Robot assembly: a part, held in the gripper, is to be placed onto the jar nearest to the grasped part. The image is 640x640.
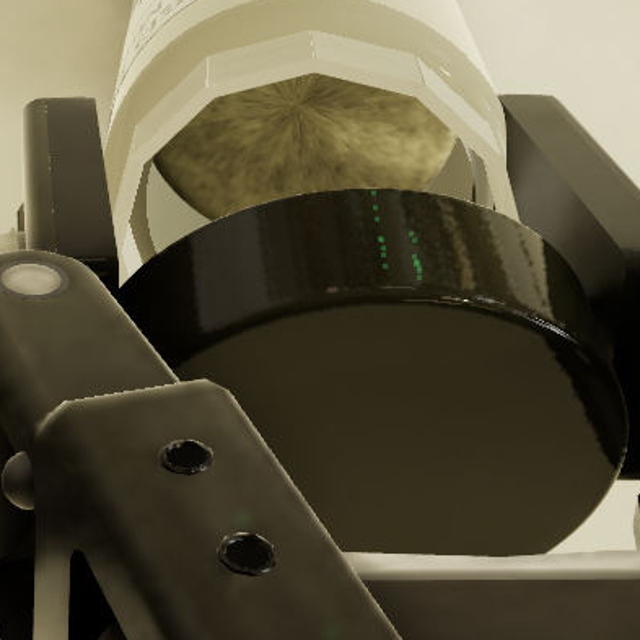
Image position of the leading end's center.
(334, 364)
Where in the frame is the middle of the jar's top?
(313, 254)
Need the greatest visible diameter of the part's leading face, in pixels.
509 px
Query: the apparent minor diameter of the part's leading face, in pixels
320 px
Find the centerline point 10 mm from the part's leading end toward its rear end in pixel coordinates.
(353, 458)
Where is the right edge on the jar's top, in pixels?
(525, 236)
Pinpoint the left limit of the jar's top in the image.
(109, 270)
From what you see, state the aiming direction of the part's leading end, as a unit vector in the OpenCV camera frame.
[0.00, -0.64, 0.77]
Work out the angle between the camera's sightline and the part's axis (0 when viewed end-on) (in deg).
51.6°
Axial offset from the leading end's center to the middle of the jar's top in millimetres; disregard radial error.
10.7 mm
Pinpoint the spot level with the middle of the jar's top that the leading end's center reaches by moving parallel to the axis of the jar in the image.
(327, 309)
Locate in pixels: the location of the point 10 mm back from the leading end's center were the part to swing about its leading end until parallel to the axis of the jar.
(340, 423)
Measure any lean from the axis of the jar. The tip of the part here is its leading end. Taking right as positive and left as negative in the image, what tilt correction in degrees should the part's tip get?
4.3°
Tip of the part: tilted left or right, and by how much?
Left by 4.3°
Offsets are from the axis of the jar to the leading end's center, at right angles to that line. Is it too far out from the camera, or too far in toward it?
Too far out from the camera, 5.9 mm.
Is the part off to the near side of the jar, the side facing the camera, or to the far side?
far
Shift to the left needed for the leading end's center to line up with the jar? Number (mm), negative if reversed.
0.8
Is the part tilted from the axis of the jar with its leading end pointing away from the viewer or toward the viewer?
toward
